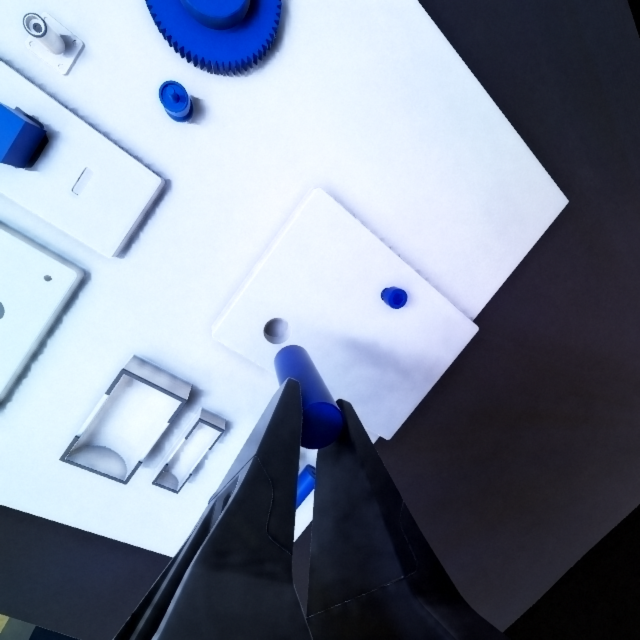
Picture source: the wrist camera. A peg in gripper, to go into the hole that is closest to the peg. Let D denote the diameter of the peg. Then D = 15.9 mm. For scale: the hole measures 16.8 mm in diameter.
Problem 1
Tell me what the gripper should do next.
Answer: Move the peg 1.8 mm left and 4.7 mm to the far side. Then guide it straight in.
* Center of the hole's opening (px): x=277, y=331
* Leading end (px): x=291, y=361
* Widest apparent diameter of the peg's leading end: 37 px
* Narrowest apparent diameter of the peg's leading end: 33 px
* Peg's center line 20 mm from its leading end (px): x=300, y=382
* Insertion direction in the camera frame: [-0.23, -0.28, 0.93]
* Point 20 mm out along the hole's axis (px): x=281, y=342
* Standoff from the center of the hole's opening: 58.1 mm
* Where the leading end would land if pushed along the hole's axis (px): x=278, y=323
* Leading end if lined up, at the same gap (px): x=291, y=372
